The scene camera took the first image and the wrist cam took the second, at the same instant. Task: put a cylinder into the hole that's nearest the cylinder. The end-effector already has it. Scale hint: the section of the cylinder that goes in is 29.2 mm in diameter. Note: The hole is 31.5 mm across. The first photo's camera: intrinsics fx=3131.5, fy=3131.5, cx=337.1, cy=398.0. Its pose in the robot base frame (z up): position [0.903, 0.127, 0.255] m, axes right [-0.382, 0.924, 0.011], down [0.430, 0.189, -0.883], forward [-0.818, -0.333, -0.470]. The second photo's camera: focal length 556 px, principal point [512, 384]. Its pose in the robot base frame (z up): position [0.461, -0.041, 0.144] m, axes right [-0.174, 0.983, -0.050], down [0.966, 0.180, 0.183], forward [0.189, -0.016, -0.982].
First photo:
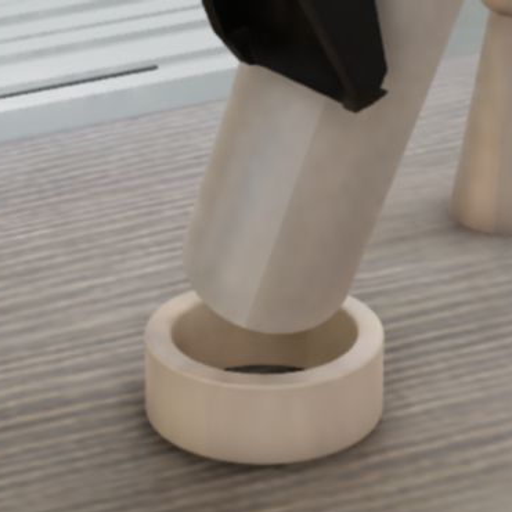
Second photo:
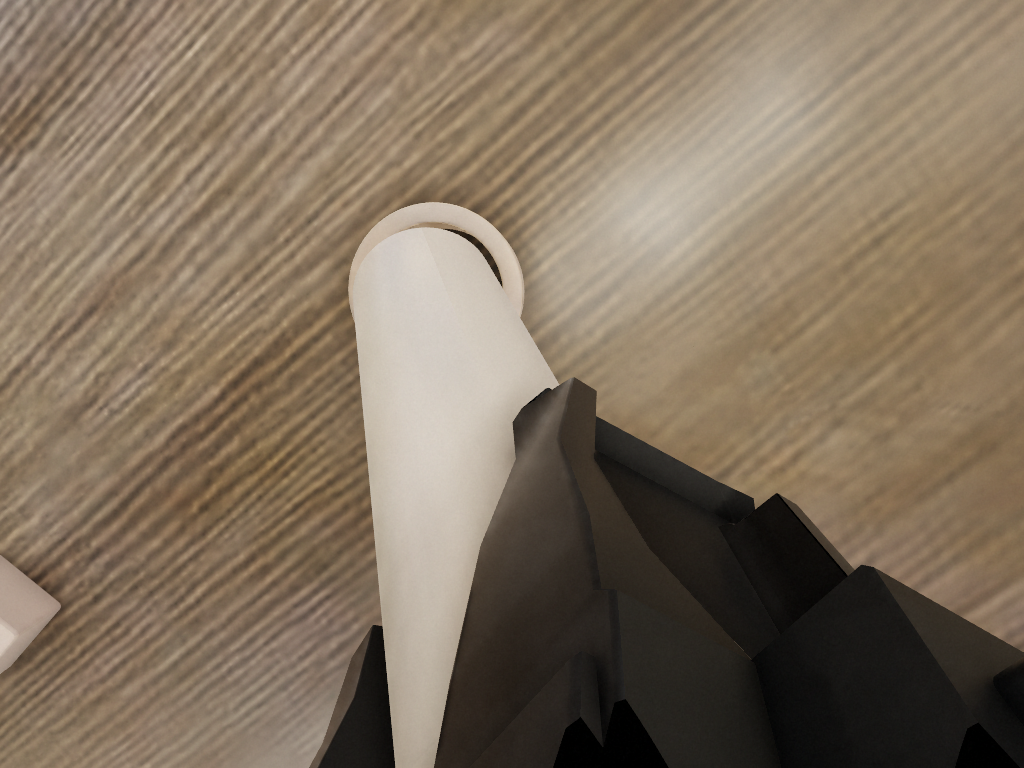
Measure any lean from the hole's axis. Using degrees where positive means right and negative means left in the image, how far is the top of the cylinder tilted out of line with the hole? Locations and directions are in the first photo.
12°
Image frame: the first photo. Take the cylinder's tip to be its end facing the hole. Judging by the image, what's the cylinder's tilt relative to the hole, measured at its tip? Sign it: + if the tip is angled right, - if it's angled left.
-12°
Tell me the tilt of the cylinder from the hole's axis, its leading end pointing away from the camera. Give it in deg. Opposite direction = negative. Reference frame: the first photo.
29
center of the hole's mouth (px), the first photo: [264, 329]
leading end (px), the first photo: [267, 263]
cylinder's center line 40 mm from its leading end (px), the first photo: [318, 117]
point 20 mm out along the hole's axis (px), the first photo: [264, 222]
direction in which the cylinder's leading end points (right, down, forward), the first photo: [-0.22, 0.54, 0.81]
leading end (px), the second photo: [425, 295]
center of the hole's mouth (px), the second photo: [434, 293]
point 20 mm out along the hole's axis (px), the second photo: [415, 296]
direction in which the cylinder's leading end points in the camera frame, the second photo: [-0.26, -0.56, 0.79]
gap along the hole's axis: 12.6 mm
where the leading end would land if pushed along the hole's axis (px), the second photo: [436, 294]
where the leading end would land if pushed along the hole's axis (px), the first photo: [266, 330]
